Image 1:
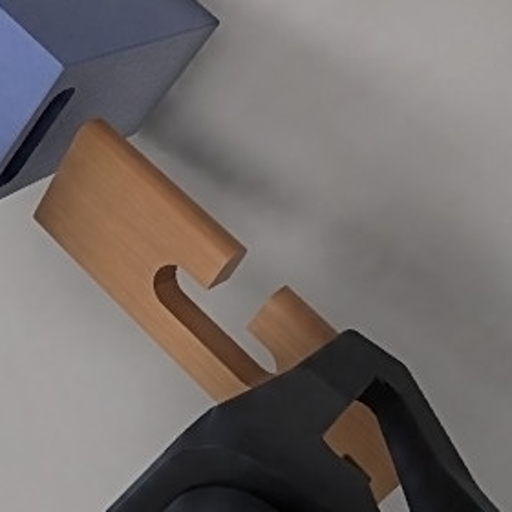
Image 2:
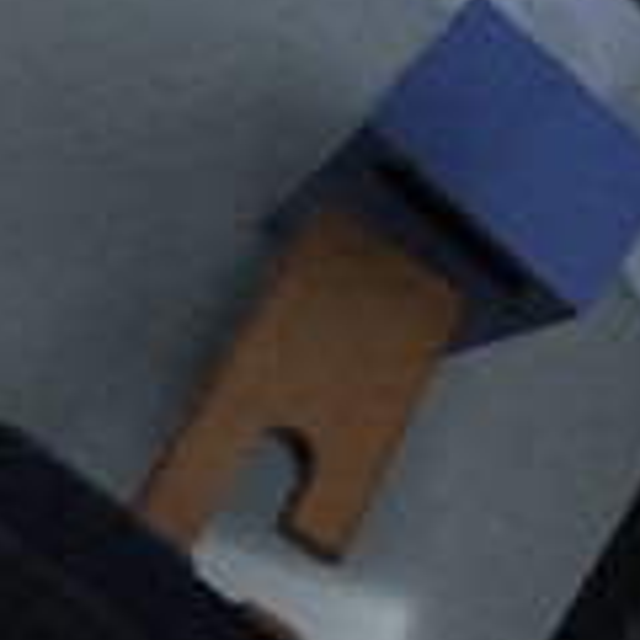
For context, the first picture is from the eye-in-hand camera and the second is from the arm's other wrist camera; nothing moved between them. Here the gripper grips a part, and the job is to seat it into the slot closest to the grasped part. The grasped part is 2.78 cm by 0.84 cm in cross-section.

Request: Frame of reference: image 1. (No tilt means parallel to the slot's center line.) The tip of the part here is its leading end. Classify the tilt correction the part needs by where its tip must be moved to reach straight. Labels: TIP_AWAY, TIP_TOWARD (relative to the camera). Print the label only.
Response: TIP_TOWARD
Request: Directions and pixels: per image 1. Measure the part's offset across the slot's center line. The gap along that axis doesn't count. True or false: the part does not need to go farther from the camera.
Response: True
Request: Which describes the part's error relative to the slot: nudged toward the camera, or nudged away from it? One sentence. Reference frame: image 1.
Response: It's nudged away from the camera.
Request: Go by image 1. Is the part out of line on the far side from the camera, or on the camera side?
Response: On the far side from the camera, 8.2 mm.
